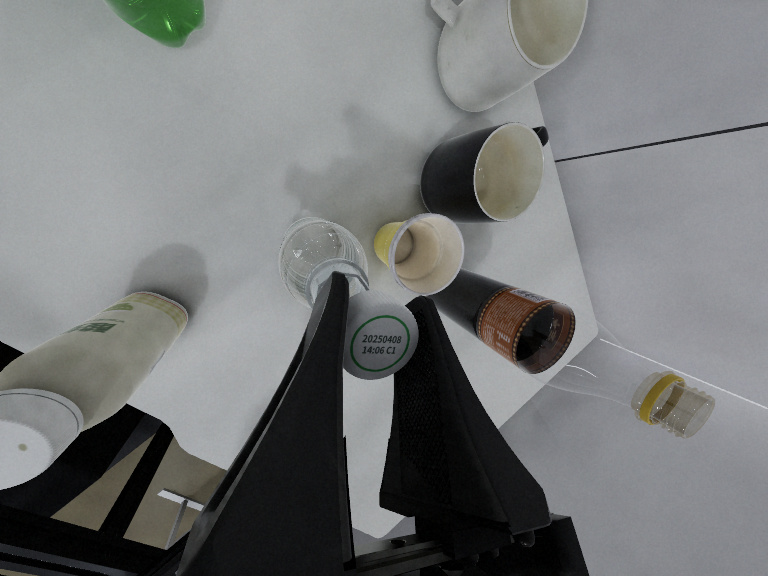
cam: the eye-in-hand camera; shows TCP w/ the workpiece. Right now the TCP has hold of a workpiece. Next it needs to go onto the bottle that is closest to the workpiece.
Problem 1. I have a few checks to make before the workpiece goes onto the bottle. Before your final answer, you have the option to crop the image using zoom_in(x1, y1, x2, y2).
zoom_in(280, 220, 430, 370)
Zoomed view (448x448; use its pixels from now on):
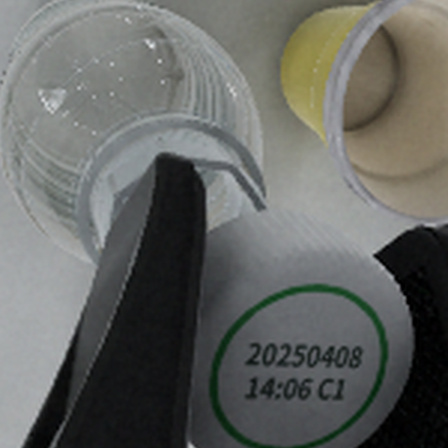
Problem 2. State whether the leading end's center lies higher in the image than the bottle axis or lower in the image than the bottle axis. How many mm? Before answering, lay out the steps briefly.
Leading end at (266, 318), bottle at (191, 236)
Gap along the axis ≈ 17.8 mm
Pushed straight on, it lands at (233, 268)
Its miss has a component of 37.0 px toward the bottom of the picture
Scale that way ≈ 6.07 px/mm
Offset = 37.0 / 6.07 = 6.1 mm
=> lower, 6.1 mm
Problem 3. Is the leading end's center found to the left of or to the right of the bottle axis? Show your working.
Leading end at (266, 318), bottle at (191, 236)
Gap along the axis ≈ 17.8 mm
Pushed straight on, it lands at (233, 268)
Its miss has a component of 41.5 px right
Scale that way ≈ 6.47 px/mm
Offset = 41.5 / 6.47 = 6.4 mm
=> right
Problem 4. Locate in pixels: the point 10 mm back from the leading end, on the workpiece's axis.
(290, 354)
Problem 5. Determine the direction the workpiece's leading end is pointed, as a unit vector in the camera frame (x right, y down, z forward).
[-0.34, -0.30, 0.89]
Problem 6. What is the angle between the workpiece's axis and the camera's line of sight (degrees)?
32 degrees
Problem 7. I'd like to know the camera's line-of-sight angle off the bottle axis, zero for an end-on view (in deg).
23 degrees
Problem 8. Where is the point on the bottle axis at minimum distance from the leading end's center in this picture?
(218, 283)
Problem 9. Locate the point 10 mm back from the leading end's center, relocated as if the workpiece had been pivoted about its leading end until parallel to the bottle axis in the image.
(290, 353)
